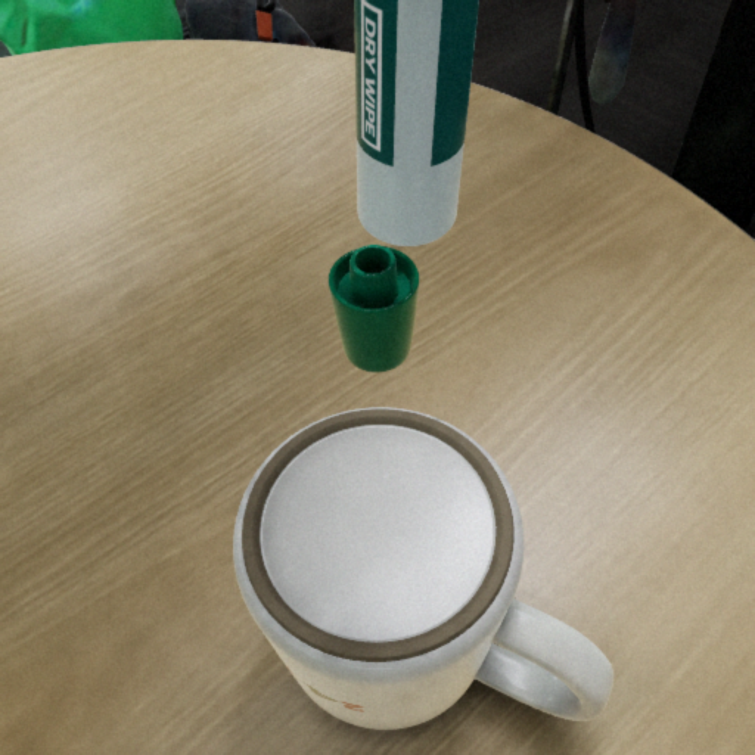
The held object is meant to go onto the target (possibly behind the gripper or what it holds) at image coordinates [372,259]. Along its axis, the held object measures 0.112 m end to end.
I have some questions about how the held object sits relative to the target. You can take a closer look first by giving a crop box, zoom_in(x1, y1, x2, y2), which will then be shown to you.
zoom_in(230, 0, 560, 330)
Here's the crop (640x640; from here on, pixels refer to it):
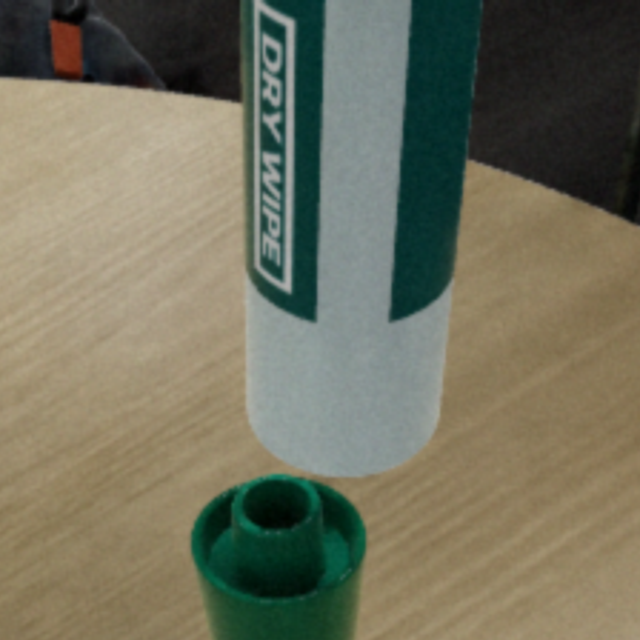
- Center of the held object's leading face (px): [342, 410]
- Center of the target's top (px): [276, 503]
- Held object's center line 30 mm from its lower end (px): [355, 127]
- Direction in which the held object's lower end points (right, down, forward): [0.00, 0.56, 0.83]
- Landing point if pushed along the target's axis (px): [343, 516]
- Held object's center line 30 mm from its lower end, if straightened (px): [341, 121]
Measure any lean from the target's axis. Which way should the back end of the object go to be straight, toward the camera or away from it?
Away from the camera, by 1.6°.
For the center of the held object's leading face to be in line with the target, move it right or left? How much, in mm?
Left, 6.9 mm
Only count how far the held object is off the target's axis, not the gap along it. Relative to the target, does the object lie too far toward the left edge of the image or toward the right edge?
It lies too far toward the right edge.
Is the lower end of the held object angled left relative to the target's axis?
Yes
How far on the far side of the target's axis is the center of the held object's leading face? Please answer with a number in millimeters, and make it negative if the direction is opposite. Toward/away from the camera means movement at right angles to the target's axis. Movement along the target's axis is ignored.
-2.2
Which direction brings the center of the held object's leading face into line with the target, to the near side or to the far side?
Far side
